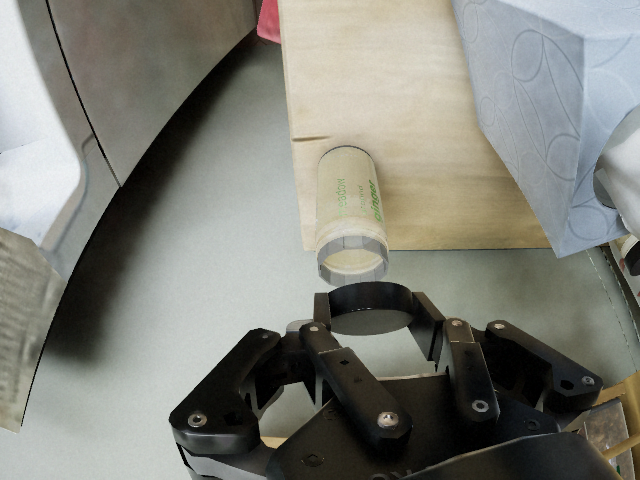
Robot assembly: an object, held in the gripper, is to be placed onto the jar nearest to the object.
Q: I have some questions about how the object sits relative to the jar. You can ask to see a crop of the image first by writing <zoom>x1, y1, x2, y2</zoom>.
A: <zoom>290, 180, 460, 350</zoom>
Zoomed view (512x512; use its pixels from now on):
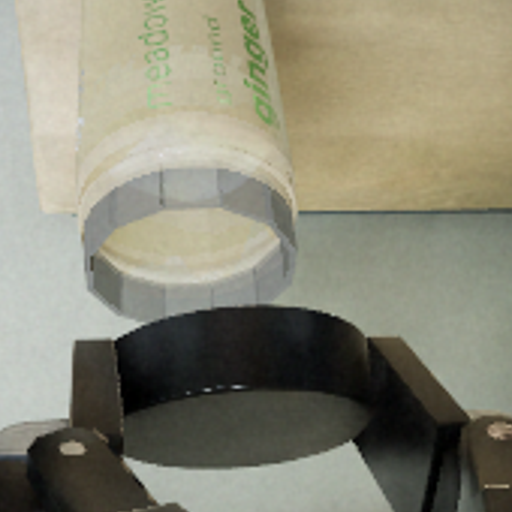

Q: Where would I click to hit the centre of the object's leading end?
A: (233, 360)

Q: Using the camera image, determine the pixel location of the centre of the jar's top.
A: (190, 271)

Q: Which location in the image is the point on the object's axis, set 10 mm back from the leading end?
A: (237, 412)

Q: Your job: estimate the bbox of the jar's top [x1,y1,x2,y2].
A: [84, 203, 297, 328]

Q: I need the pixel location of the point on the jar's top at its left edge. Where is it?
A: (83, 278)

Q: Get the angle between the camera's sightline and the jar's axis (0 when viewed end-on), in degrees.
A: 55

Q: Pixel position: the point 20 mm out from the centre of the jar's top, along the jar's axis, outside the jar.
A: (195, 359)

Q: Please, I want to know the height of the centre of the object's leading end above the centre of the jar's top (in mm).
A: 22.2

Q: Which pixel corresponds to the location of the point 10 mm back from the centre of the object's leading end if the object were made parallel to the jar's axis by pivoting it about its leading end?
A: (237, 409)

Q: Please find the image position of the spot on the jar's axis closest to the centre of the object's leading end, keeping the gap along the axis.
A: (195, 369)

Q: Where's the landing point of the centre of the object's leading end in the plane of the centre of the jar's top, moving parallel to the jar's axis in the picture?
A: (226, 262)

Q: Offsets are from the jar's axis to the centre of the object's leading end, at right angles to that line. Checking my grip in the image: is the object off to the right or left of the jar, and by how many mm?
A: Right, 7.1 mm

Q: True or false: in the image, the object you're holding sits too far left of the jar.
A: False

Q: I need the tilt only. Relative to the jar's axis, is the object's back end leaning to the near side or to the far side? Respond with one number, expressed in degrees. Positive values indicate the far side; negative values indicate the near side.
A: 9

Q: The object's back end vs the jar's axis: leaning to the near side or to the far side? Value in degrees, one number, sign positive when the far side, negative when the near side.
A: 9

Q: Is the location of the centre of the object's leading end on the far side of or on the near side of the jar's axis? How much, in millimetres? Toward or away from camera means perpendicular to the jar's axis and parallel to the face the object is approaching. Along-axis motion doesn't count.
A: 2.3 mm to the near side

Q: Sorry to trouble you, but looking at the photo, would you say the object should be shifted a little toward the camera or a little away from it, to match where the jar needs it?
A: away
